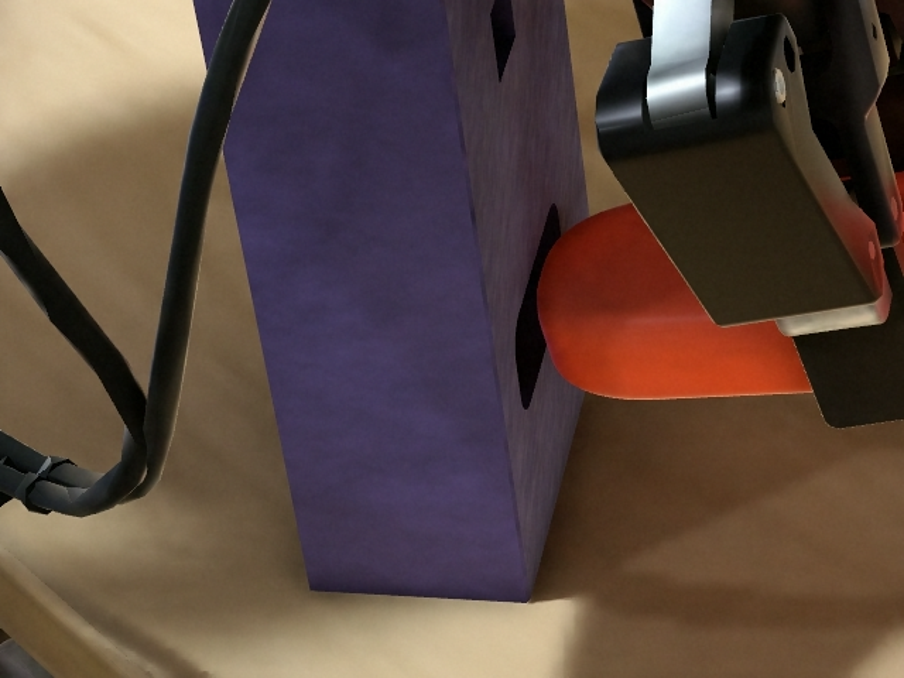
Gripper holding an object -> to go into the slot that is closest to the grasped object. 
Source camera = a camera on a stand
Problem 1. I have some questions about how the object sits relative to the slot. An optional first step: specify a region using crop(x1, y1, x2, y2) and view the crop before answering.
crop(350, 160, 680, 490)
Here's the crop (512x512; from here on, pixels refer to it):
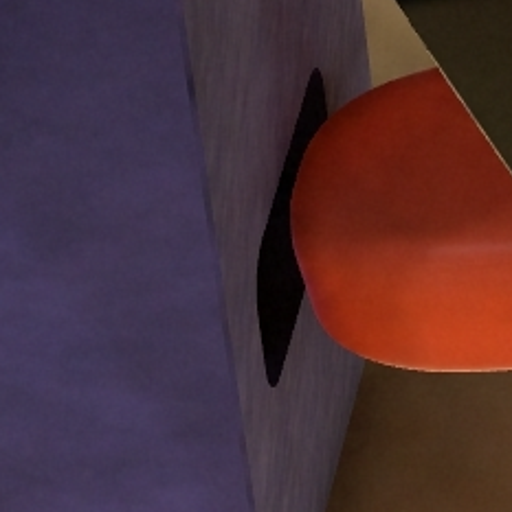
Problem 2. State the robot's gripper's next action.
Swing the object's tail end 6° toward the bottom of the picture and 5° away from the viewer, pivoting on its leading end. Twist it 2° clockwise, as seen from its tail end. Then slide it straight in.
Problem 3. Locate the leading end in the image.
(308, 226)
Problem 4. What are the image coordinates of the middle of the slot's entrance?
(295, 225)
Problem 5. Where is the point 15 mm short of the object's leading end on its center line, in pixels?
(433, 217)
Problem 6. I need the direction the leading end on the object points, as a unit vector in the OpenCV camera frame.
[-0.95, 0.07, 0.31]
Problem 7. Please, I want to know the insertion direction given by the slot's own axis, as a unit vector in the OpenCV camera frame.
[-0.97, -0.04, 0.23]
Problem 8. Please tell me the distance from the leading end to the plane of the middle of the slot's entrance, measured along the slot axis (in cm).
0.16
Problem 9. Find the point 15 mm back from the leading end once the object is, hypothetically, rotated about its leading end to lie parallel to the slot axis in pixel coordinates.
(436, 231)
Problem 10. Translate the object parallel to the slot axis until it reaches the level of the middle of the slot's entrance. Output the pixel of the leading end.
(294, 226)
